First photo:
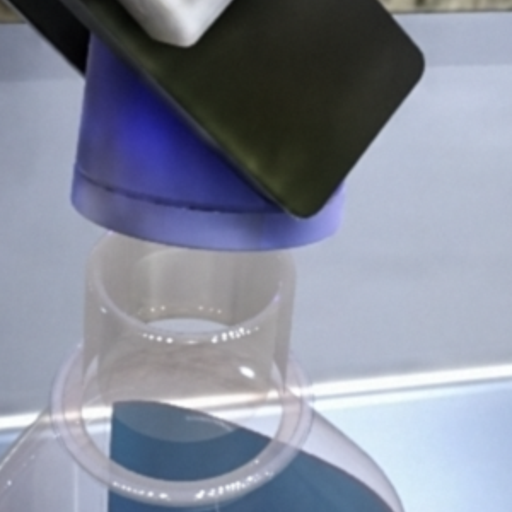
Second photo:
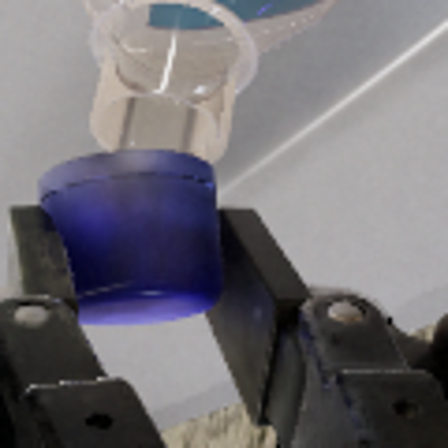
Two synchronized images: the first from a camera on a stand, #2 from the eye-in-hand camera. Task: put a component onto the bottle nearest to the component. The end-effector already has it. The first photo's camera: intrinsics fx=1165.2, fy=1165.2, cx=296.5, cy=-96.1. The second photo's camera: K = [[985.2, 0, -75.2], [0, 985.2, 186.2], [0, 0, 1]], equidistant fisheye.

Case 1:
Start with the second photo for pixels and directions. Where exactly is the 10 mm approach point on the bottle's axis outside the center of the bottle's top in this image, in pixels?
(149, 179)
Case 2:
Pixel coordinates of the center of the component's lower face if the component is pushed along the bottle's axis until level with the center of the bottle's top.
(137, 125)
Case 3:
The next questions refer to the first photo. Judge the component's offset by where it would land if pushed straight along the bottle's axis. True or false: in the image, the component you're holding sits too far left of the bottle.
False
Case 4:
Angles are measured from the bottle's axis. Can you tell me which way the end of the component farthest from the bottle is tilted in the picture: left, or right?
Right
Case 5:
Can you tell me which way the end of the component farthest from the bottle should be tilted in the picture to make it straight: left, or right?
Left
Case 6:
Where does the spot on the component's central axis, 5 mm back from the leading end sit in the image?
(211, 165)
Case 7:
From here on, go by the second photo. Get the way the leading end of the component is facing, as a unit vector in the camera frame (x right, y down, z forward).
[-0.01, -0.95, 0.31]
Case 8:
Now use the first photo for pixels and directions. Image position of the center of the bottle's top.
(191, 268)
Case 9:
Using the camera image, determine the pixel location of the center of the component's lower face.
(206, 208)
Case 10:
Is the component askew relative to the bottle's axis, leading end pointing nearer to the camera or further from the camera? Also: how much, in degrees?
20° nearer
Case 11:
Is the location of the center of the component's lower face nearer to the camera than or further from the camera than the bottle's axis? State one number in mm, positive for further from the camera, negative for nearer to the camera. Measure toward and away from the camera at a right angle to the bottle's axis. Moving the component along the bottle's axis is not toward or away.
-4
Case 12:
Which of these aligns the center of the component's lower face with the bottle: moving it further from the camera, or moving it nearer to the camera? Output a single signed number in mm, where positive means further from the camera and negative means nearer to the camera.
4
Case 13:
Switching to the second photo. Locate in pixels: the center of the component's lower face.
(126, 178)
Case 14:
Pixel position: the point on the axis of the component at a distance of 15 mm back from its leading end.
(132, 263)
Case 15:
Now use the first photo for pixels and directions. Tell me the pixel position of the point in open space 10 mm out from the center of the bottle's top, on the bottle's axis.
(196, 198)
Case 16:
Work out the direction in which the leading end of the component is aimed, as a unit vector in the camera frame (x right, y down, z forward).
[-0.11, 0.99, 0.01]
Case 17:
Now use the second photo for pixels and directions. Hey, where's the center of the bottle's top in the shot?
(158, 133)
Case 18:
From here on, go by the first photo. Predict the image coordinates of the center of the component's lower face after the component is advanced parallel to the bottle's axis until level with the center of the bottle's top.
(201, 291)
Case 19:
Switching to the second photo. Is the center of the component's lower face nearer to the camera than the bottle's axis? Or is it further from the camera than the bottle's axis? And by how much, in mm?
1 mm nearer
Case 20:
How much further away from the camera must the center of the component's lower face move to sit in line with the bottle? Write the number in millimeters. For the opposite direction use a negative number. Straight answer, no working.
1
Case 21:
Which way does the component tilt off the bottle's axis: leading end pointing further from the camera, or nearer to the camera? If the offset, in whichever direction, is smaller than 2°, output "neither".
nearer
